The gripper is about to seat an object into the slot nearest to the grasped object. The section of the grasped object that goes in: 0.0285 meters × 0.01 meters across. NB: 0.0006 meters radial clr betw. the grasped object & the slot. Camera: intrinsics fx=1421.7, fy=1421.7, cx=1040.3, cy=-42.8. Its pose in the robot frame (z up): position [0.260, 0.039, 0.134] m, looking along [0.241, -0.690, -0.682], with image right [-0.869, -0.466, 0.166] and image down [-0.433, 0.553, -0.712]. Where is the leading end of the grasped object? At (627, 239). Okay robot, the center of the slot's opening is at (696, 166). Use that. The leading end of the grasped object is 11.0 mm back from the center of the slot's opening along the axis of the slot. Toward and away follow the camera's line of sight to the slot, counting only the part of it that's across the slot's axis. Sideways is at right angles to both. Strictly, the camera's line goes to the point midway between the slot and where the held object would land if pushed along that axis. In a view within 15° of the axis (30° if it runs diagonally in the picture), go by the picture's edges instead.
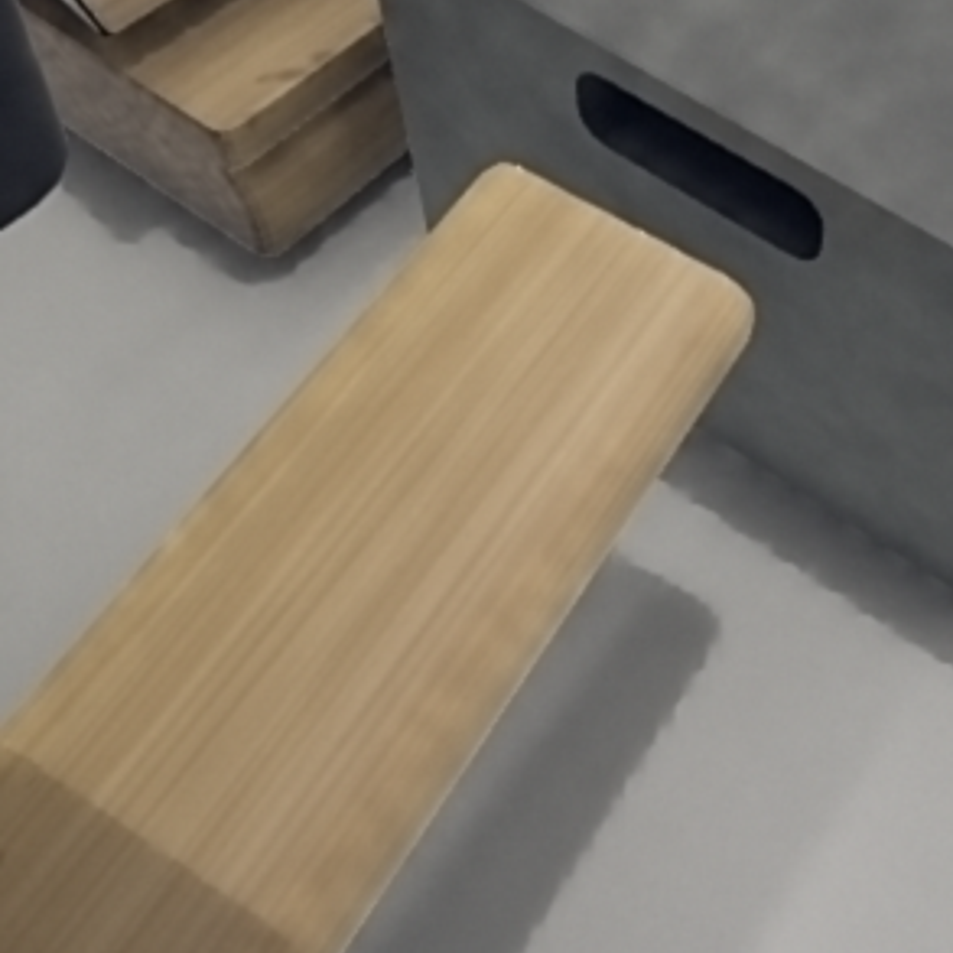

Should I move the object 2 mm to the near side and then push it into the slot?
Not yet. That move goes the wrong way. Tilt the object's tail end 7 degrees left and 6 degrees to the near side, pivoting on its leading end. Shift the object 2 mm to the far side. Then push it straight in.
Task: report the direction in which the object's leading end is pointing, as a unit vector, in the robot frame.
[0.06, -0.99, 0.14]
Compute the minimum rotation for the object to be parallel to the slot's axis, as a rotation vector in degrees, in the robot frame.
[8, 0, -4]
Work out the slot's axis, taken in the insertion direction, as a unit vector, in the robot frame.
[0.00, -1.00, 0.00]
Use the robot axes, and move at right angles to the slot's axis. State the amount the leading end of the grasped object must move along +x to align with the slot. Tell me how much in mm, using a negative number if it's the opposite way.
1
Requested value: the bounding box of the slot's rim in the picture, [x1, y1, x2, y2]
[575, 73, 824, 260]
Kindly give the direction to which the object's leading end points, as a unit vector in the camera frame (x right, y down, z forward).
[0.43, -0.67, 0.60]
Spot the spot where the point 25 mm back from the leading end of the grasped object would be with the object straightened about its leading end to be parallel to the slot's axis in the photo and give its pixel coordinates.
(417, 457)
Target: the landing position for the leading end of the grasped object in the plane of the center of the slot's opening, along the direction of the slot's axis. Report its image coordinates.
(703, 161)
